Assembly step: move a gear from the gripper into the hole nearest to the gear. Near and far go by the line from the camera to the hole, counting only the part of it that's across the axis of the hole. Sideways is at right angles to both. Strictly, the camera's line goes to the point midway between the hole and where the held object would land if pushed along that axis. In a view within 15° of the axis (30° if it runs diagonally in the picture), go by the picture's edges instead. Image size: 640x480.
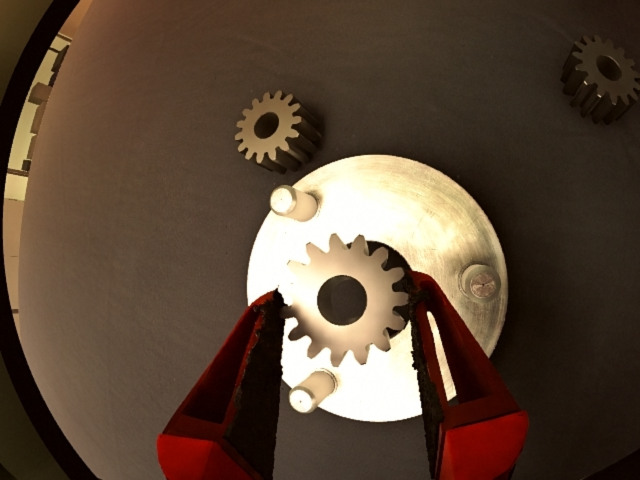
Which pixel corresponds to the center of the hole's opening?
(364, 293)
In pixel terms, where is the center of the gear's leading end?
(350, 298)
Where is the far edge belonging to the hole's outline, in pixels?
(318, 310)
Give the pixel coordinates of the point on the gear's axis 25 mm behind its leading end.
(341, 300)
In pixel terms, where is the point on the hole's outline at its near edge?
(413, 273)
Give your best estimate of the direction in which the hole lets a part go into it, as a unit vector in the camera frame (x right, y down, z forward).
[0.39, 0.06, 0.92]
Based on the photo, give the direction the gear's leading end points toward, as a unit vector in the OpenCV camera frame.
[0.20, 0.16, 0.97]
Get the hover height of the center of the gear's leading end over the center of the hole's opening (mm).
31.1 mm
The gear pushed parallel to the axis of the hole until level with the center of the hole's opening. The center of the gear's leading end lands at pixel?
(369, 291)
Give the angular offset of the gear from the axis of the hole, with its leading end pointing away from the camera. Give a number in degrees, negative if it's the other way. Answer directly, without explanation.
12.7
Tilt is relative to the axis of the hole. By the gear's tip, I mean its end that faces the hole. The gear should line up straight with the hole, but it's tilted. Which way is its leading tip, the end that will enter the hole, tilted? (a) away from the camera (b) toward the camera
a
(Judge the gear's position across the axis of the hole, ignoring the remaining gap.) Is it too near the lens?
Yes
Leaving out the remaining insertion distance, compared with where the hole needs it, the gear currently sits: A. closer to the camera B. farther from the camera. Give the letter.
A
